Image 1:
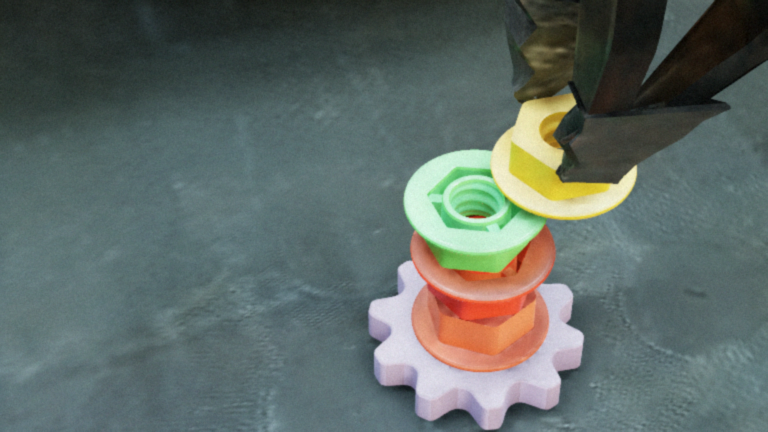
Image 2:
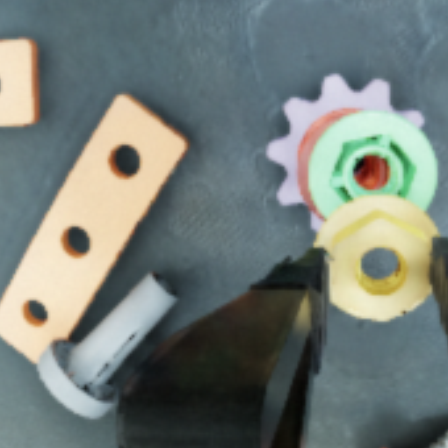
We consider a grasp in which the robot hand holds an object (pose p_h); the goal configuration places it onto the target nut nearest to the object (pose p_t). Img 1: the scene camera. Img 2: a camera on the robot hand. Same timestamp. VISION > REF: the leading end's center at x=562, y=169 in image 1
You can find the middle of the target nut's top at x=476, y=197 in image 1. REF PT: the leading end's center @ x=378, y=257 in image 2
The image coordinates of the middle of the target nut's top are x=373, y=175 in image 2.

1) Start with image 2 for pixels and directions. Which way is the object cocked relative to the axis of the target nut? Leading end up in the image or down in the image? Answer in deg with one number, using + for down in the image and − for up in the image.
0

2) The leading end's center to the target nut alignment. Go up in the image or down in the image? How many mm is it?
21.2 mm up

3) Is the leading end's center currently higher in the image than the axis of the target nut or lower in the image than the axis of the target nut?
lower

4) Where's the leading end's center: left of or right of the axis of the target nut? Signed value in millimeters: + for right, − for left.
+1.3

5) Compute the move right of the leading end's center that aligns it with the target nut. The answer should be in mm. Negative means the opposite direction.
-1.3
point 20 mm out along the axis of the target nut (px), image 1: x=480, y=135
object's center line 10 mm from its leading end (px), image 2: x=380, y=268
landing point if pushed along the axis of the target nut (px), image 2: x=376, y=253
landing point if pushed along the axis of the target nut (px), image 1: x=561, y=181

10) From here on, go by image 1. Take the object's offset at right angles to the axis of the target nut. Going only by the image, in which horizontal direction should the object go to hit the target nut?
Leftward
